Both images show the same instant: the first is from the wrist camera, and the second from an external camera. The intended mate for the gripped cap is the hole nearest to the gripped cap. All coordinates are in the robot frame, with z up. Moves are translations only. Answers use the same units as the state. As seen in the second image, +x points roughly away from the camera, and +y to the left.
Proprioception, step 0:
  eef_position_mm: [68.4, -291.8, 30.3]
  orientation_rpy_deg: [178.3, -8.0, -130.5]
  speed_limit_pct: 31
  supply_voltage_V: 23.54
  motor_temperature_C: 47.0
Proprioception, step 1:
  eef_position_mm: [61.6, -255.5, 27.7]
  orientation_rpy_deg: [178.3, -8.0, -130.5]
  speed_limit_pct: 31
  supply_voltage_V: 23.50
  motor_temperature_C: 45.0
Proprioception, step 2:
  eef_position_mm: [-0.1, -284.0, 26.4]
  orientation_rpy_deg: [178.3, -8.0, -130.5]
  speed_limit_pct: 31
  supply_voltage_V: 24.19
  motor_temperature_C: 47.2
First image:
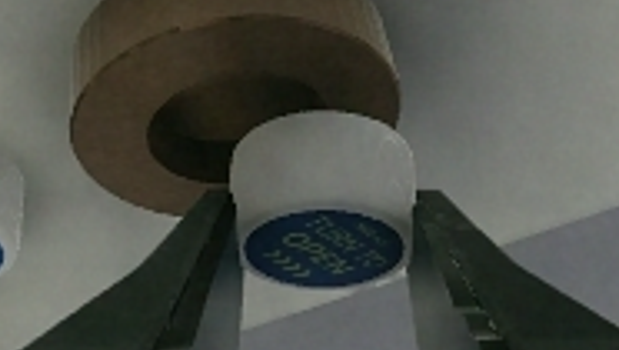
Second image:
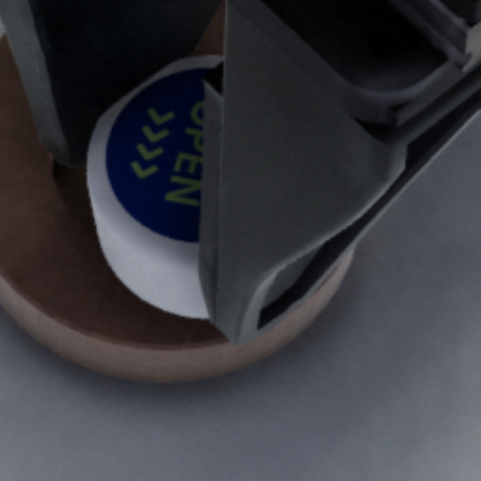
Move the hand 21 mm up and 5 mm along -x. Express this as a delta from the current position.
[-5.0, 0.0, 21.0]
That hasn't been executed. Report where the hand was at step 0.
[68.4, -291.8, 30.3]
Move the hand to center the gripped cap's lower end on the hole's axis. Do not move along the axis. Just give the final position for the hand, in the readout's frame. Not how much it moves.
[10.7, -276.3, 26.4]
